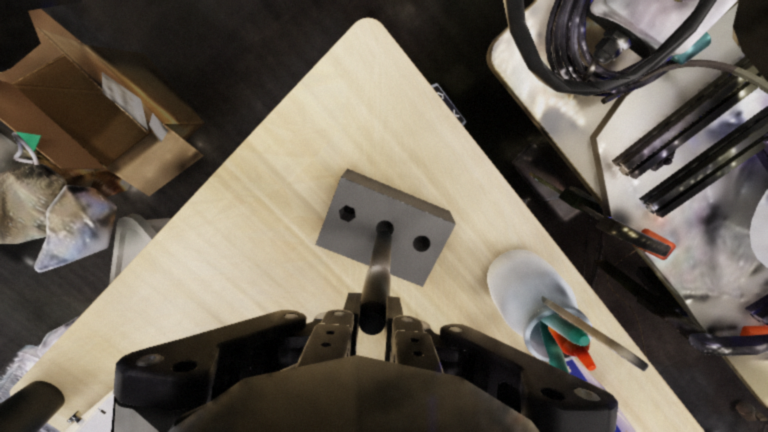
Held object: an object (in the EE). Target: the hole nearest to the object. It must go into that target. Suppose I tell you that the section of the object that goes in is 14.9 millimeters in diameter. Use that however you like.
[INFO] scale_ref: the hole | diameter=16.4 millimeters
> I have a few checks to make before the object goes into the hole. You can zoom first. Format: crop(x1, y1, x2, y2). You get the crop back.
crop(330, 200, 430, 300)
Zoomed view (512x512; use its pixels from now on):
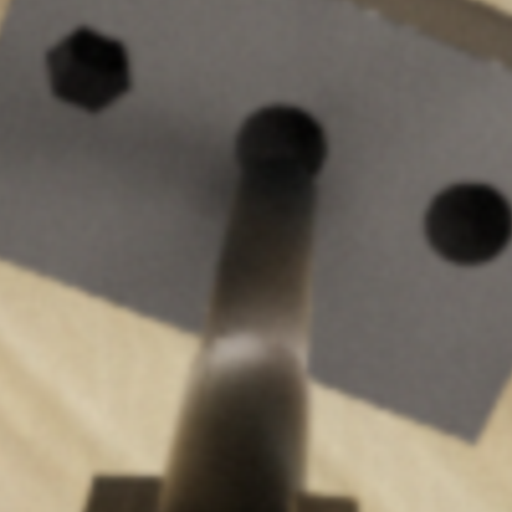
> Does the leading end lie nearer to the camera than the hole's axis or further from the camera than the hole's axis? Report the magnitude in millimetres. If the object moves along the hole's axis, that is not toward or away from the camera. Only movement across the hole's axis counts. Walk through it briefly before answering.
Leading end at [275, 195], hole at [280, 148]
Gap along the axis ≈ 5.1 mm
Pushed straight in, it lands at [276, 184]
Its miss has a component of 36.7 px further from the camera
Scale that way ≈ 5.17 px/mm
Offset = 36.7 / 5.17 = 7.1 mm
Answer: Further, 7.1 mm
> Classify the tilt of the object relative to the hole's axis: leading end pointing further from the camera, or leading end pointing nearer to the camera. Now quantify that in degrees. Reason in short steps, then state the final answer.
Leading end at [275, 195]
50 mm back along its center line: [260, 303]
If it were straight, that would be at [259, 326]
The difference has a component of 22.4 px nearer to the camera
At about 6.05 px/mm, that's 22.4 / 6.05 = 3.7 mm
Its back end leans asin(3.7 / 50) = 4° that way, so its leading end points further from the camera
Answer: Further, 4°
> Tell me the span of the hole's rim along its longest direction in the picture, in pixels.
92 px
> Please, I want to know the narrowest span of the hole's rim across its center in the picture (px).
85 px
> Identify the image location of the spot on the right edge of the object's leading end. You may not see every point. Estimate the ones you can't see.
[317, 200]
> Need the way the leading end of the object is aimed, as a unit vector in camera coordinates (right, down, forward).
[0.04, -0.25, 0.97]
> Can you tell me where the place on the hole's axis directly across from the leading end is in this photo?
[279, 158]
